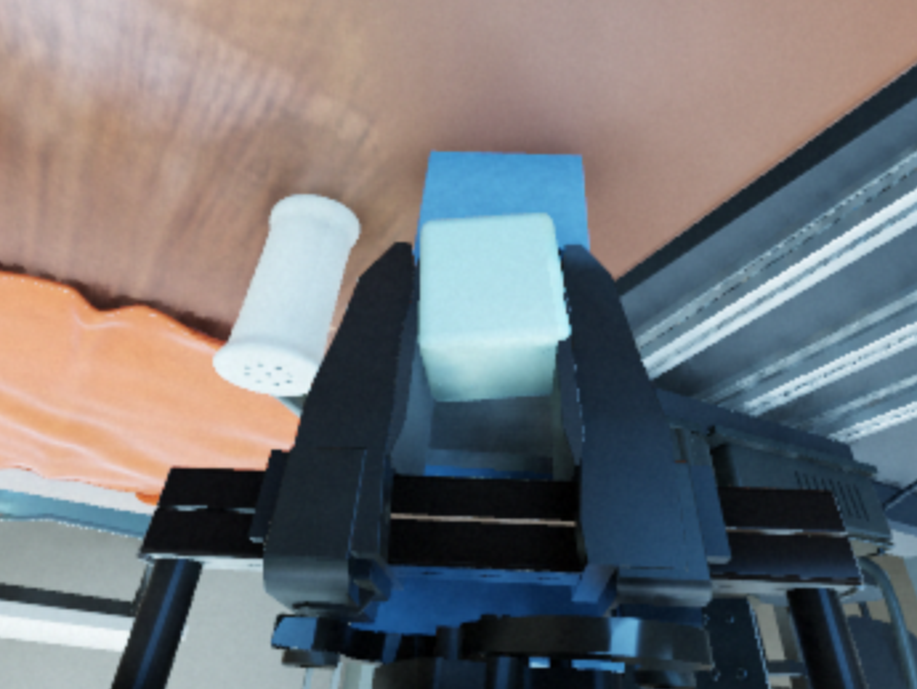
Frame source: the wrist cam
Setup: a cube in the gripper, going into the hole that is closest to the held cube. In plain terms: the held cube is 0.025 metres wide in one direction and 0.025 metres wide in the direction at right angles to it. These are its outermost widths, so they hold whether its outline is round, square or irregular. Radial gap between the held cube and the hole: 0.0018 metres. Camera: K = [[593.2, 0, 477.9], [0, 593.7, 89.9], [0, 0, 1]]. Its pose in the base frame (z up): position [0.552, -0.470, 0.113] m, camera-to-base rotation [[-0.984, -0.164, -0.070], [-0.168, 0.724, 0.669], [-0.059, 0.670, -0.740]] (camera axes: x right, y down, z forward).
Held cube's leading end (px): (494, 335)
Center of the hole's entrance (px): (497, 374)
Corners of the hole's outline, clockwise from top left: (436, 305), (565, 312), (571, 458), (418, 448)
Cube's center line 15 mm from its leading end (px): (492, 299)
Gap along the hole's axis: 7.7 mm
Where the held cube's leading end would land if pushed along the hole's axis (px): (494, 352)
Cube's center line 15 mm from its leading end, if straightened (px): (493, 298)
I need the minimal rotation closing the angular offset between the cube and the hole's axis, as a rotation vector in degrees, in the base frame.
[1, 0, -1]
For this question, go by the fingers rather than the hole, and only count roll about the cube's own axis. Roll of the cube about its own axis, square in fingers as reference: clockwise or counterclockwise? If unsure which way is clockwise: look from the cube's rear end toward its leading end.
Counterclockwise
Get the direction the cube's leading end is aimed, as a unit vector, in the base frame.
[-0.21, 0.98, -0.02]
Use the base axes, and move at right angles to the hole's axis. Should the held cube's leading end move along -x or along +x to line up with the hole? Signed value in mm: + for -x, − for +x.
0.8
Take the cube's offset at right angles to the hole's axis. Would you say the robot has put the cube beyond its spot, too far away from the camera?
Yes
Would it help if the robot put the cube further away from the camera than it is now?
No
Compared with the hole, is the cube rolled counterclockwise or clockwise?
Counterclockwise
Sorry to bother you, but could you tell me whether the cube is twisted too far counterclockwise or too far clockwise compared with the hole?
Counterclockwise
